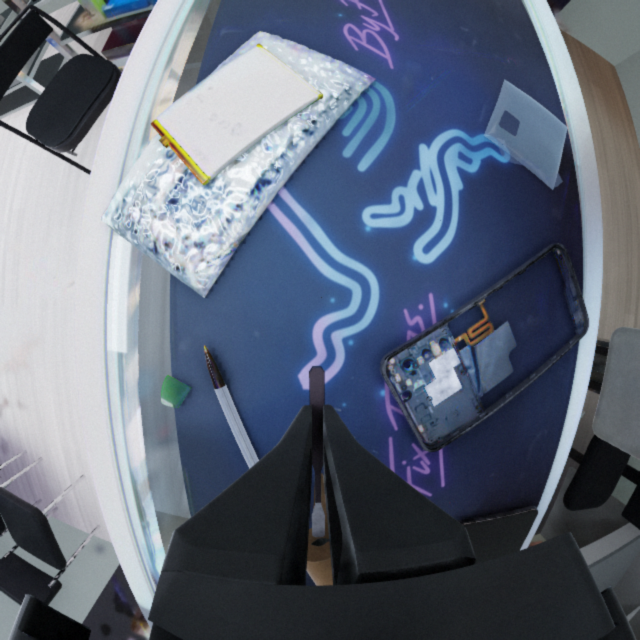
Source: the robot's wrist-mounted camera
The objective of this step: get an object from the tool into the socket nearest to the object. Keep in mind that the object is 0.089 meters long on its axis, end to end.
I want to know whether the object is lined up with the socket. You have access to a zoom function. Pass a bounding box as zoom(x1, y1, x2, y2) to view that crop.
zoom(250, 480, 350, 580)
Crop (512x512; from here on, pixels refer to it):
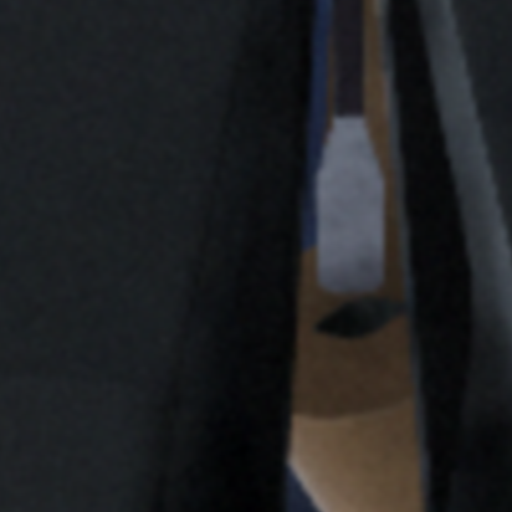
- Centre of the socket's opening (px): (360, 317)
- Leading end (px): (351, 291)
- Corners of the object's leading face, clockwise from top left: (319, 290), (382, 289), (383, 292), (319, 293)
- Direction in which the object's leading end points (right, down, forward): [0.00, 0.98, 0.17]
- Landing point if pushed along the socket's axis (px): (357, 303)
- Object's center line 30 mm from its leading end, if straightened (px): (238, 69)

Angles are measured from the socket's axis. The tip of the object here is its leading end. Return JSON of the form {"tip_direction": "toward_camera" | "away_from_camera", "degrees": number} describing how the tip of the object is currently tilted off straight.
{"tip_direction": "away_from_camera", "degrees": 10}

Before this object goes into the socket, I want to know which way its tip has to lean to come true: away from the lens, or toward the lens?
Toward the lens

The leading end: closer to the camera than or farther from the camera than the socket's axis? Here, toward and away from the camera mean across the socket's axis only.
Farther

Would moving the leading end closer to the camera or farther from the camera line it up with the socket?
Closer

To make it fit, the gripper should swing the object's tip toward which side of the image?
Right

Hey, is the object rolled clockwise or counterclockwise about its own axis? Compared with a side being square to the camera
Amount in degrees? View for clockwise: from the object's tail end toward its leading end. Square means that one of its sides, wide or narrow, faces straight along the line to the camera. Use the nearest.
Hard to tell from this view: somewhere between 6 degrees clockwise and 22 degrees counterclockwise. I'd look again from closer, or from another side.
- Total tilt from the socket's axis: 19 degrees
